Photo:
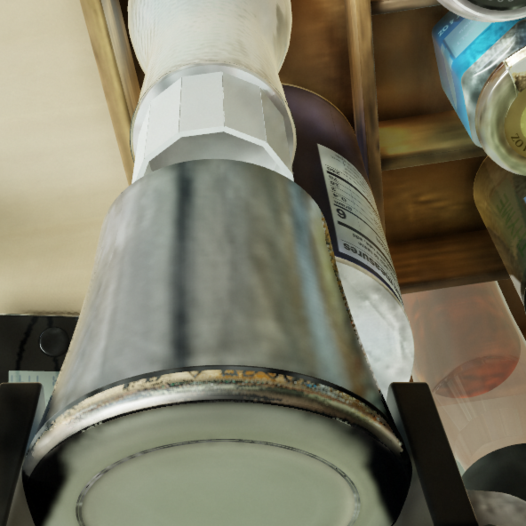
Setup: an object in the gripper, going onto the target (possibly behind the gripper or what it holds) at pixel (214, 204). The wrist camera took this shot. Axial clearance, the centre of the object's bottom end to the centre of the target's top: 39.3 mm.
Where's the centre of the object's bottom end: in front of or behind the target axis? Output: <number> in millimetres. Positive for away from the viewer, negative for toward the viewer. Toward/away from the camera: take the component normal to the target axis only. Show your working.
Leading end at (215, 248), target at (214, 204)
Gap along the axis ≈ 39.3 mm
Pushed straight on, it lands at (214, 163)
Its miss has a component of 40.7 px toward the viewer
Scale that way ≈ 3.68 px/mm
Offset = 40.7 / 3.68 = 11.1 mm
Final answer: -11.1
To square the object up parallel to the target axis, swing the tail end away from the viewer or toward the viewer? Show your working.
Leading end at (215, 248)
50 mm back along its center line: (218, 453)
If it were straight, that would be at (218, 407)
The difference has a component of 51.6 px away from the viewer
At about 4.35 px/mm, that's 51.6 / 4.35 = 11.9 mm
Its tail end leans asin(11.9 / 50) = 14° that way, so its leading end points toward the viewer
Final answer: Toward
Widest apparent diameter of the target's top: 166 px
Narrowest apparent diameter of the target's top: 147 px
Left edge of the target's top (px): (130, 204)
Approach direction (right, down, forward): [-0.07, -0.62, 0.78]
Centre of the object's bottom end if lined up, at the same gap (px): (215, 292)
